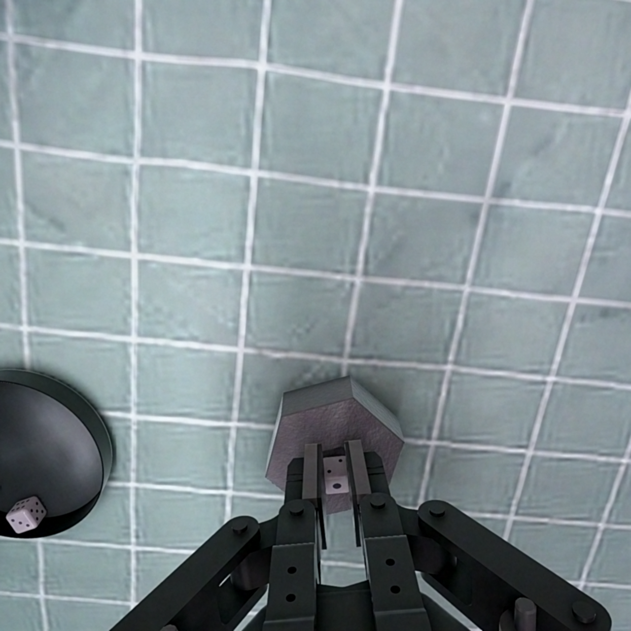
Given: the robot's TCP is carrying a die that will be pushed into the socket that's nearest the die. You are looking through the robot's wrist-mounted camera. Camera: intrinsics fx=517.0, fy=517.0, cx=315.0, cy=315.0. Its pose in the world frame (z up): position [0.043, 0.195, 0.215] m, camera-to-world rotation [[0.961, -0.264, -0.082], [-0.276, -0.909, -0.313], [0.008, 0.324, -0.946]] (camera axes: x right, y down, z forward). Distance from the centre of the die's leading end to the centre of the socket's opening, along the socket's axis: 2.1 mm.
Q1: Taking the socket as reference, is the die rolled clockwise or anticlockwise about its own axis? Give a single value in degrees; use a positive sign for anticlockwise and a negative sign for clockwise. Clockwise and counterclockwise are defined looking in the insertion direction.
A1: -10
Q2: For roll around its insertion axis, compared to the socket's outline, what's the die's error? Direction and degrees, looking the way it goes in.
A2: Clockwise 10°
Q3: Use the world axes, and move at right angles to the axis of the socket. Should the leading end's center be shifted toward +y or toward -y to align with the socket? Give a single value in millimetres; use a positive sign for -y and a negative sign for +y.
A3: -0.2
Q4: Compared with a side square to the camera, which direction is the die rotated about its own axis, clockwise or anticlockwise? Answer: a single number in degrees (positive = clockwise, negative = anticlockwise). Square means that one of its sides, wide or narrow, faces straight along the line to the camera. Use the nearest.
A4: -2
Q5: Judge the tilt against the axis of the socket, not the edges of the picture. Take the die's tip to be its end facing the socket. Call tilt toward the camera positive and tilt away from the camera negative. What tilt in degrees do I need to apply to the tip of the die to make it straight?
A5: -15°
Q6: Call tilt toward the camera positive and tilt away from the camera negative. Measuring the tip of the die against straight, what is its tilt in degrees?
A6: +15°
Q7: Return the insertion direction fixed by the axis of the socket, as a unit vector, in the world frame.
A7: [0.00, 0.00, -1.00]
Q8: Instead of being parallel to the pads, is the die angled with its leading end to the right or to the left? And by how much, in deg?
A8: 0 deg
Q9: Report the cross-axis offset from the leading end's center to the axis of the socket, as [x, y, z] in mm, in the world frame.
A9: [-0.3, 0.2, 0.0]
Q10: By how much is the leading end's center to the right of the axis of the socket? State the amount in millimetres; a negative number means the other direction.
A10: 0.3
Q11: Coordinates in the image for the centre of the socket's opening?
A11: (334, 460)
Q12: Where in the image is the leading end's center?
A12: (335, 464)
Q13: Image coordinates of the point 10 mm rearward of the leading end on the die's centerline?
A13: (336, 483)
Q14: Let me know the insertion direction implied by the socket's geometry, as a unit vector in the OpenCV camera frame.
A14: [-0.01, -0.32, 0.95]
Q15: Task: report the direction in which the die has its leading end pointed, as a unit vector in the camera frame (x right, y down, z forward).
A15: [-0.04, -0.56, 0.83]
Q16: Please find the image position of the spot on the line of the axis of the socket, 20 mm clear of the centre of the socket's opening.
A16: (336, 490)
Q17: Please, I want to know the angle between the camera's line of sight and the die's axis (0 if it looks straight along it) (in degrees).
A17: 50 deg
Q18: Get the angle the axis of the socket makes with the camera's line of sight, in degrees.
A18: 35 deg
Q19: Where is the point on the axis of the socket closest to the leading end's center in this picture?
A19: (334, 463)
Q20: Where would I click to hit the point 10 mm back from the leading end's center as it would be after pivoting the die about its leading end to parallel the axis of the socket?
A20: (336, 478)
